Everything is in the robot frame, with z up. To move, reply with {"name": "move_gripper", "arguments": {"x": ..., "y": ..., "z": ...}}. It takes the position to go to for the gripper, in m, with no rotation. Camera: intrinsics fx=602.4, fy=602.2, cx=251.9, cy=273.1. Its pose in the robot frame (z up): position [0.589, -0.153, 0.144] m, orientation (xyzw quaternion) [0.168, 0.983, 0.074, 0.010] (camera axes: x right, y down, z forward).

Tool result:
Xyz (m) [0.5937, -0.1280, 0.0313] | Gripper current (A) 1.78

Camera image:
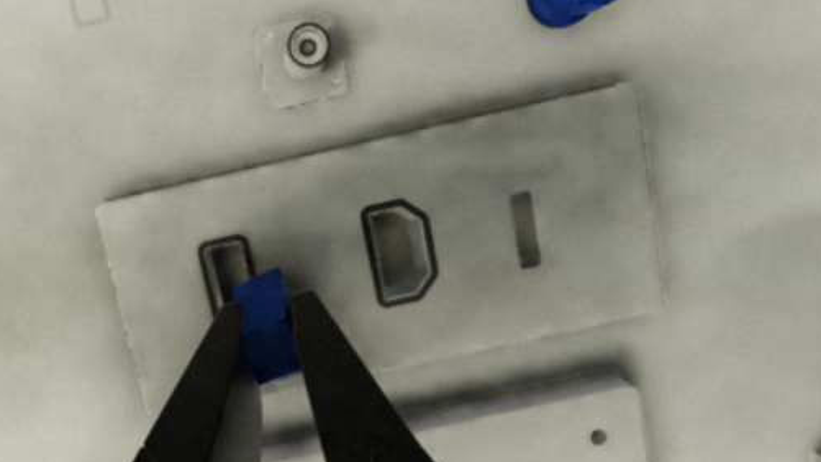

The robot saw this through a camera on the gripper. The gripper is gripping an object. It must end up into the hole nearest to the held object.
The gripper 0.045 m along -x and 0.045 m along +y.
{"name": "move_gripper", "arguments": {"x": 0.5487, "y": -0.0830, "z": 0.0313}}

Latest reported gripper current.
1.78 A

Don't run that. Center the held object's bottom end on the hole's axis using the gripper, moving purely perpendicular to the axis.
{"name": "move_gripper", "arguments": {"x": 0.6021, "y": -0.1352, "z": 0.0313}}
